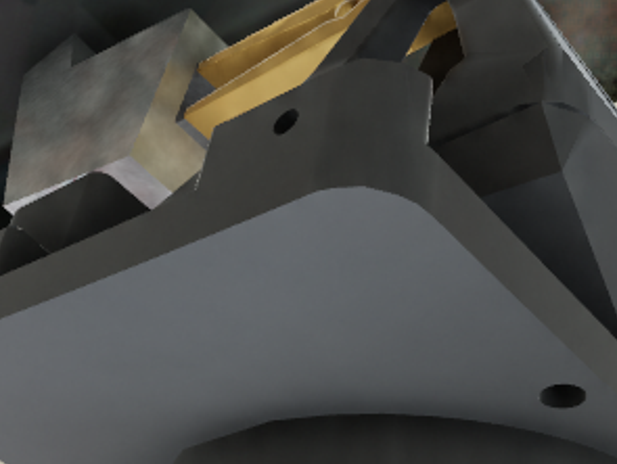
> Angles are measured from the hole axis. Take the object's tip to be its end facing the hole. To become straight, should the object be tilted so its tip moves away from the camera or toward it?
It should be tilted so its tip moves away from the camera.
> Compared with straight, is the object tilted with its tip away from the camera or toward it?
It's tilted with its tip toward the camera.
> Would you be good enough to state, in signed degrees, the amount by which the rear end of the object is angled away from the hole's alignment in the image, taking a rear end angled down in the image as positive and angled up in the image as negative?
-4°
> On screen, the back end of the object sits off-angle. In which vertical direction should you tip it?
Down
